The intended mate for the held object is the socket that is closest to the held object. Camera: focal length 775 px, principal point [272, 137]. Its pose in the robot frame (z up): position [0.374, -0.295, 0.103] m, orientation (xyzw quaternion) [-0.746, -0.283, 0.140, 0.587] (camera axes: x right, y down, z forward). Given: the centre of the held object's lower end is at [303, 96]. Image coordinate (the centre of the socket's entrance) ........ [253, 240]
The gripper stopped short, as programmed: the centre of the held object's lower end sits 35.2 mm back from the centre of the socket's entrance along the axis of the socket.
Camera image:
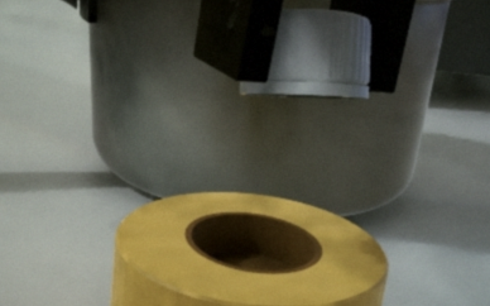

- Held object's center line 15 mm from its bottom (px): [306, 26]
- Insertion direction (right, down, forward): [-0.12, 0.95, 0.27]
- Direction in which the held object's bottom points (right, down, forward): [-0.04, 1.00, 0.03]
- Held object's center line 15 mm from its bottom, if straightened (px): [312, 26]
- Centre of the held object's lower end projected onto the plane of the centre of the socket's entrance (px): [282, 246]

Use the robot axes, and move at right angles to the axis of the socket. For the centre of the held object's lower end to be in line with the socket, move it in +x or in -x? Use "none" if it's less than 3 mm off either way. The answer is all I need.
-x

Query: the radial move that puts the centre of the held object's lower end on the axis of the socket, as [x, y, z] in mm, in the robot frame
[-6.3, -2.7, 0.0]

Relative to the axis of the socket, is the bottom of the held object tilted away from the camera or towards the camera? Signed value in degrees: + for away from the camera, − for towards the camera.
-14

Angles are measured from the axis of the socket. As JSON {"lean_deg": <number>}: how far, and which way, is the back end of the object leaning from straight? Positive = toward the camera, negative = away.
{"lean_deg": -14}

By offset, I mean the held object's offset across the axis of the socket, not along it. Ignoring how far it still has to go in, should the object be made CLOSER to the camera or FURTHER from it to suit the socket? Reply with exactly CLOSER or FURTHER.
FURTHER

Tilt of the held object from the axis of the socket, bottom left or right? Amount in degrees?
Right, 5°

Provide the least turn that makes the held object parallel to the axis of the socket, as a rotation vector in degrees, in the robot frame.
[9, 12, 0]
